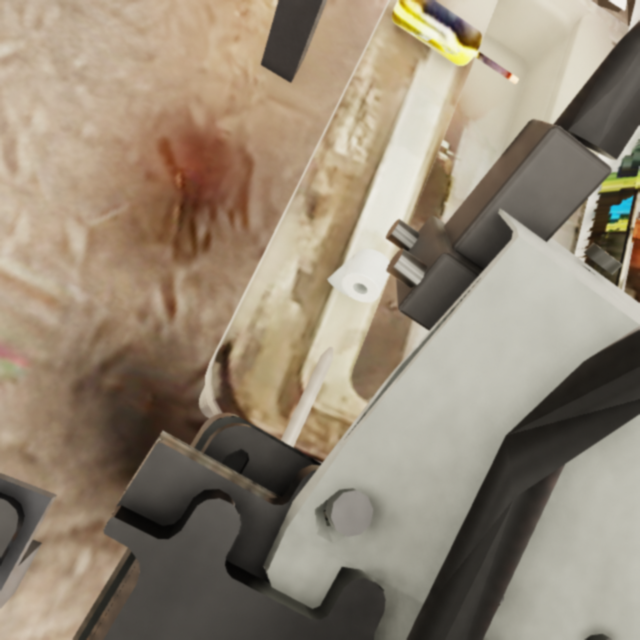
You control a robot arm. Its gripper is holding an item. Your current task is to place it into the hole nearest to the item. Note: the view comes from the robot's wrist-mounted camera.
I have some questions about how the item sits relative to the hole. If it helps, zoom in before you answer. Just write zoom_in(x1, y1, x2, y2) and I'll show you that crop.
zoom_in(240, 250, 410, 420)
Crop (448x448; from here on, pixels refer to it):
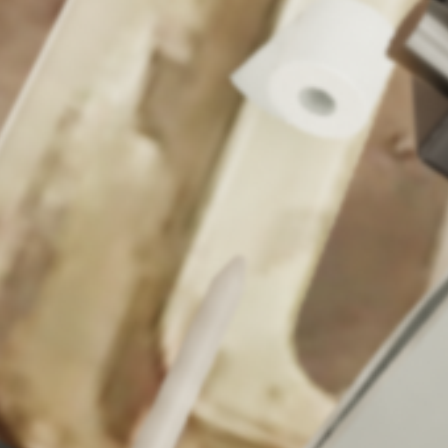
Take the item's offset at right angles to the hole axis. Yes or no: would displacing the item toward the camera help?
No
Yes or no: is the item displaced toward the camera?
Yes
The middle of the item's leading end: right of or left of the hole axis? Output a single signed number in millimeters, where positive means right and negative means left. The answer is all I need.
0.1
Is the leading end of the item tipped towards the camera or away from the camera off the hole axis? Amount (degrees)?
1° towards
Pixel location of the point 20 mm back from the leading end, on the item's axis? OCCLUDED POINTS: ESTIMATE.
(192, 362)
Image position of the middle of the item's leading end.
(242, 256)
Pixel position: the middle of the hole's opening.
(317, 101)
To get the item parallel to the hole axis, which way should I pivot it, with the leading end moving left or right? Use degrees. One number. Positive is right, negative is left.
1
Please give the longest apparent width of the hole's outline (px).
41
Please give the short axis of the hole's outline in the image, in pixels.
26
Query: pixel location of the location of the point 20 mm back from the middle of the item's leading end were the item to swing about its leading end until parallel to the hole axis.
(190, 360)
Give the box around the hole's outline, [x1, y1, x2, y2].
[297, 87, 336, 116]
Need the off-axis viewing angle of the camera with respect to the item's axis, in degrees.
61
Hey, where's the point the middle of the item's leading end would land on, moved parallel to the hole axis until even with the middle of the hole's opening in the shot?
(323, 90)
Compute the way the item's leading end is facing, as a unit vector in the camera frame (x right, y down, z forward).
[0.38, -0.76, 0.53]
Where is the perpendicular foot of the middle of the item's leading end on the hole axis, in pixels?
(236, 265)
